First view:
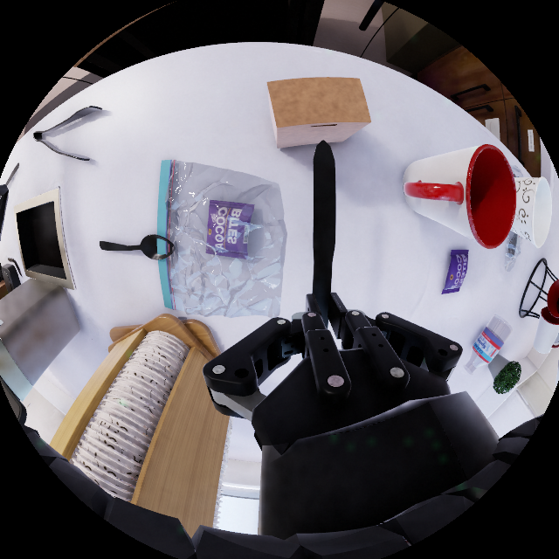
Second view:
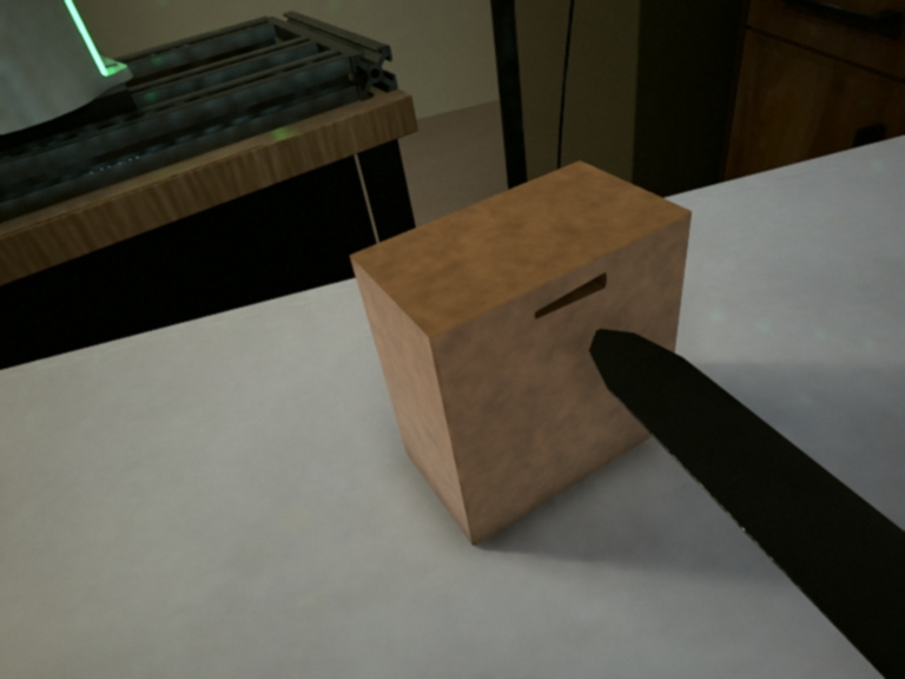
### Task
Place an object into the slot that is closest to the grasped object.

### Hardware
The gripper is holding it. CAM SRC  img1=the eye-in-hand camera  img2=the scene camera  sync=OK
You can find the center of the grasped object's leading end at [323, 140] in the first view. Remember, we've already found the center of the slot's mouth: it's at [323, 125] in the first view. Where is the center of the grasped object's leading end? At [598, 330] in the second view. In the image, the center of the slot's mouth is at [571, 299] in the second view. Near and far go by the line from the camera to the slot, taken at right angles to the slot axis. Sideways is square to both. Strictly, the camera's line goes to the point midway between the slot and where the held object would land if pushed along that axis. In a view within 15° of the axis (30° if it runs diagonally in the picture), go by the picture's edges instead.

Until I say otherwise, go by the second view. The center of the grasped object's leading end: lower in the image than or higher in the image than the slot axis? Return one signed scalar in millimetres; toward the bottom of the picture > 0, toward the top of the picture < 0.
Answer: 1.9
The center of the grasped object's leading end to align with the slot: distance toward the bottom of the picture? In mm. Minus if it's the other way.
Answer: -1.9
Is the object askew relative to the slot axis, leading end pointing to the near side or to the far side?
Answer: Far side
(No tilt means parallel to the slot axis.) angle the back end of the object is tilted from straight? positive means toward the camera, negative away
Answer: +8.8°
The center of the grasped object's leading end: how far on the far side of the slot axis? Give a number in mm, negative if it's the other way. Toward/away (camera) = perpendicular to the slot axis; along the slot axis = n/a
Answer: -1.3
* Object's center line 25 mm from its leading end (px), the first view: [324, 172]
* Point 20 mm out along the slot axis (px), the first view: [328, 151]
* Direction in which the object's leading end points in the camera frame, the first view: [-0.02, -0.93, -0.36]
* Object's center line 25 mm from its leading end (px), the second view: [677, 403]
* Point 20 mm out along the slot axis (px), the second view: [638, 346]
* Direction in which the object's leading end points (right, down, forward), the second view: [-0.35, -0.51, 0.79]
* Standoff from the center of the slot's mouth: 11.2 mm
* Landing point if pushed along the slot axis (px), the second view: [563, 304]
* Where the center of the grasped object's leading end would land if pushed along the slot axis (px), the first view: [320, 126]
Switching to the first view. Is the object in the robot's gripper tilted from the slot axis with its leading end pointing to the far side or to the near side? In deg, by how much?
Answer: Far side, 6.1°
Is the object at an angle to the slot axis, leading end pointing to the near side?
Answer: No
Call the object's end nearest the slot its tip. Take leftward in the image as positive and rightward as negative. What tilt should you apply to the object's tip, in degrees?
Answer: 8.0°
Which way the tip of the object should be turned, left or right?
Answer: It should be turned to the left.
